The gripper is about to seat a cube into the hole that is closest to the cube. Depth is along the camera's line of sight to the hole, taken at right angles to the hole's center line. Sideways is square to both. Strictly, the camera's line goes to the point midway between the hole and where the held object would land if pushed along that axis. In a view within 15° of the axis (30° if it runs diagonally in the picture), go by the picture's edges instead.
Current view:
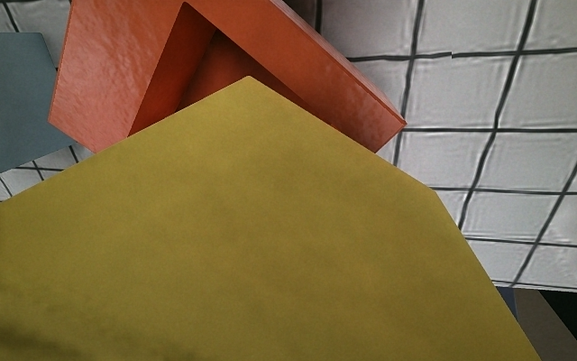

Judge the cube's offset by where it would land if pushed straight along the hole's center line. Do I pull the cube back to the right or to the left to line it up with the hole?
left
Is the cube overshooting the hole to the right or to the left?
right
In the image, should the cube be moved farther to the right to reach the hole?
No
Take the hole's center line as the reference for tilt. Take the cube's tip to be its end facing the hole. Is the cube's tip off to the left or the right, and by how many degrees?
The left, 2°
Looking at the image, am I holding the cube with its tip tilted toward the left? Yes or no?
Yes
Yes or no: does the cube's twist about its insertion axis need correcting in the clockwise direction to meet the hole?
Yes
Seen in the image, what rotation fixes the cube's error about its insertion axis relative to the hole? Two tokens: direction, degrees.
clockwise 7
